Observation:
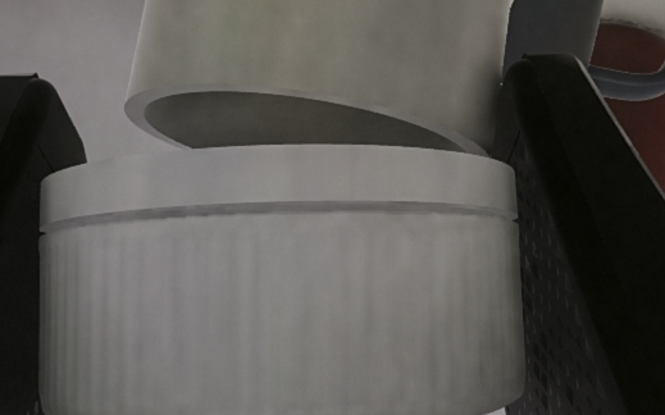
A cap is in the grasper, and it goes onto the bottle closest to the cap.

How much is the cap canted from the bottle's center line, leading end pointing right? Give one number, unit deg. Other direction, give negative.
-11
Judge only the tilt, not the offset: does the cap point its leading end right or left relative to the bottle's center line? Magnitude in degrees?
11° left
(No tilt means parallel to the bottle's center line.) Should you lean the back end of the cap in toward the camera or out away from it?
toward
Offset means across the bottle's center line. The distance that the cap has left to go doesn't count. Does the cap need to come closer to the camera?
No.
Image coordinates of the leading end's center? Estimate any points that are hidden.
(281, 188)
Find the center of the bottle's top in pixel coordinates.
(306, 145)
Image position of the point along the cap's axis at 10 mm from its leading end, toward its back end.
(283, 307)
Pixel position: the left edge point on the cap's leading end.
(49, 193)
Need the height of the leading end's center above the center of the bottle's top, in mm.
5.0
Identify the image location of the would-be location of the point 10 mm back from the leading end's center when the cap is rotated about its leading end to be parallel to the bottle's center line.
(261, 305)
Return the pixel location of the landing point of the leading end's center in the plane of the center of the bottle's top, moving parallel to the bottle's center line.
(290, 132)
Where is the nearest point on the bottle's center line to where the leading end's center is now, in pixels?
(297, 198)
